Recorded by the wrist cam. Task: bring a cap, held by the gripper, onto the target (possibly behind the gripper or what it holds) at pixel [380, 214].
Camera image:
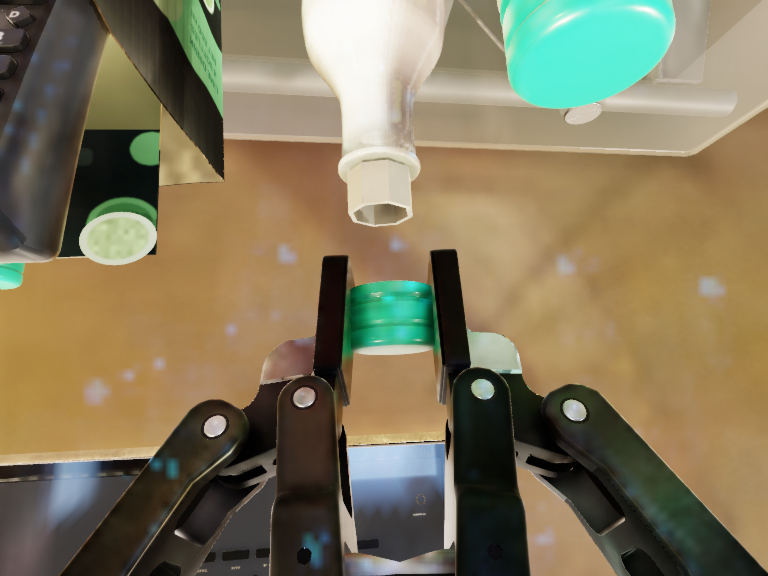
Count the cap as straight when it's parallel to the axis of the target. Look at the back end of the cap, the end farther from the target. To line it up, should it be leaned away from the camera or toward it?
Away

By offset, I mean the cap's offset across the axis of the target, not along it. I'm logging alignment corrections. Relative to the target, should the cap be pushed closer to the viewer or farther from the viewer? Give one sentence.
It should be pushed farther from the viewer.

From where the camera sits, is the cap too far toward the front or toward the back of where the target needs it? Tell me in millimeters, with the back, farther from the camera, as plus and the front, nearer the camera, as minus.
-4.3 mm

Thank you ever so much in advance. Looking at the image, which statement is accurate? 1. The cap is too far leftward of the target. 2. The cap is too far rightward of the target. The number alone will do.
2

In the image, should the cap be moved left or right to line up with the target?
Left

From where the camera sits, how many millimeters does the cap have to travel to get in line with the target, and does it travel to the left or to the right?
2.1 mm, to the left
